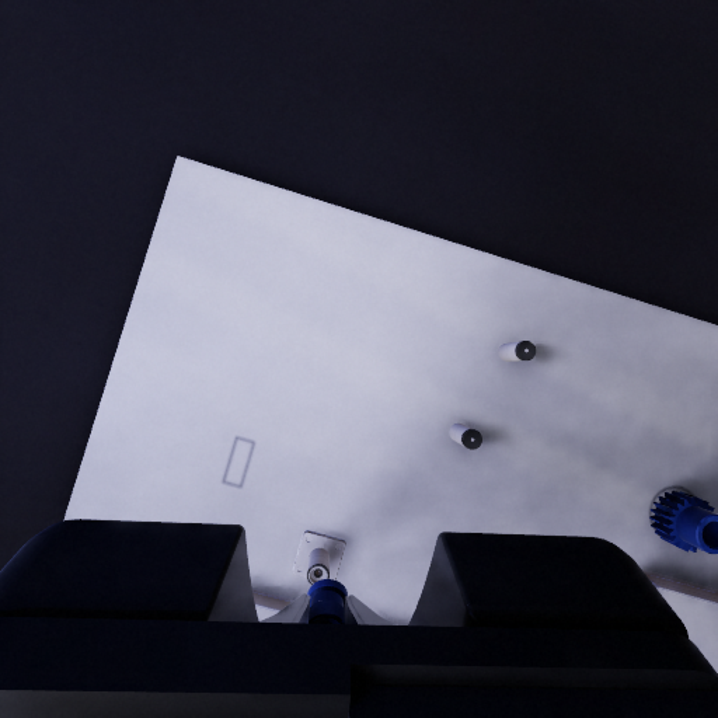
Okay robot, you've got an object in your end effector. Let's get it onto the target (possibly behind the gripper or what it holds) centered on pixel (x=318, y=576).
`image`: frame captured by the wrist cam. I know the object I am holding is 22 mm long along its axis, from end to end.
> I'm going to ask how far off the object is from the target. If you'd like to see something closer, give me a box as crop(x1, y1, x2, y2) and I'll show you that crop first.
crop(240, 530, 390, 680)
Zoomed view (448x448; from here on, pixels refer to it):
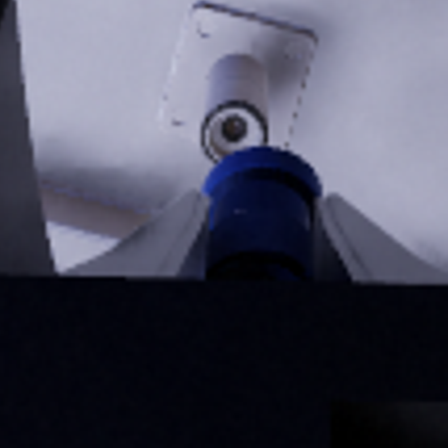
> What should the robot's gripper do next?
Swing the object's back end 15 degrees toward the viewer, pivoting on its leading end. Shift the object 3.6 mm to the left. Then guide it straight on.
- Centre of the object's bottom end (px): x=262, y=194
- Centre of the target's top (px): x=234, y=137
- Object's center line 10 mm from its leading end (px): x=259, y=266
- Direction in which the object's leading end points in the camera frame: [-0.04, -0.25, 0.97]
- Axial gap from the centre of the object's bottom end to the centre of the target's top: 12.9 mm
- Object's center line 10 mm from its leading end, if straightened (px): x=261, y=243
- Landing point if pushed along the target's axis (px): x=262, y=140
